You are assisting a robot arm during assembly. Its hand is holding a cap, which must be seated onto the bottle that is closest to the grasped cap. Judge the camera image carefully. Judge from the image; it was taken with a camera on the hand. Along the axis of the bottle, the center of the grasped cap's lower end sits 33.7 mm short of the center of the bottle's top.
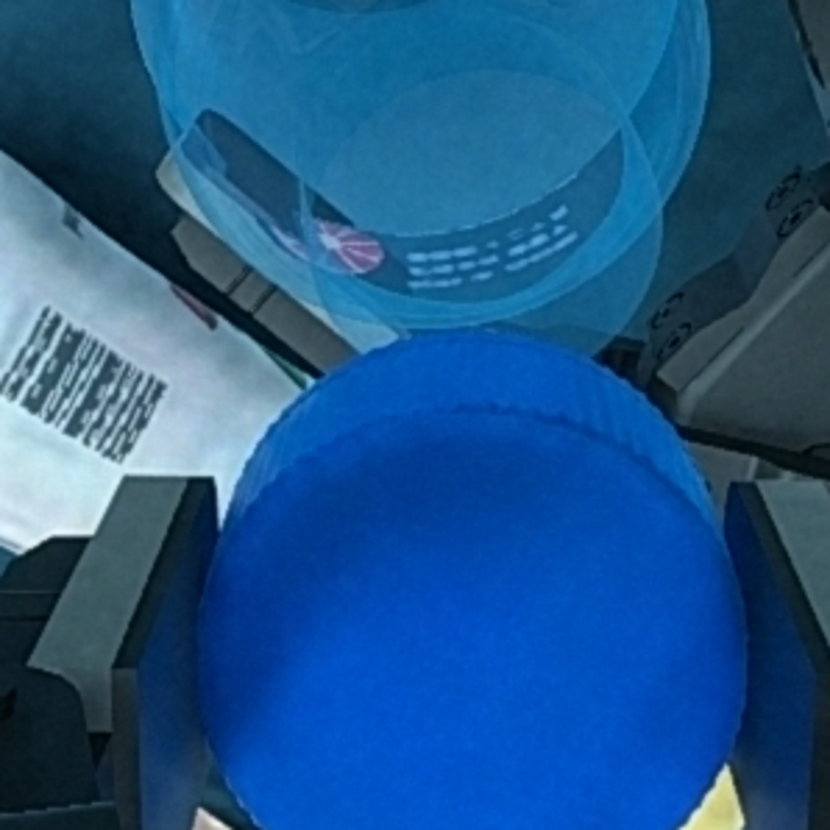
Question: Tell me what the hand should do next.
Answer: Tilt the cap's back end 4° to the right and 14° further from the camera, pivoting on its leading end. Shift the cap 8.4 mm to the right and 12.2 mm nearer to the camera. Then slide it straight on.

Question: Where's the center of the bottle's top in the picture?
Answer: (487, 239)

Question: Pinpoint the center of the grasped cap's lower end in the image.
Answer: (470, 569)

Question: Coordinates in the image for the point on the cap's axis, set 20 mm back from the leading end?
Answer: (471, 675)

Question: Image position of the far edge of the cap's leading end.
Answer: (524, 792)

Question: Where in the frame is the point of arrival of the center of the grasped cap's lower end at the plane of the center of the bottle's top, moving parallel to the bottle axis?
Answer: (428, 371)

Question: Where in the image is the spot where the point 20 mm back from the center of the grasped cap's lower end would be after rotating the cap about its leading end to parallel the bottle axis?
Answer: (504, 727)
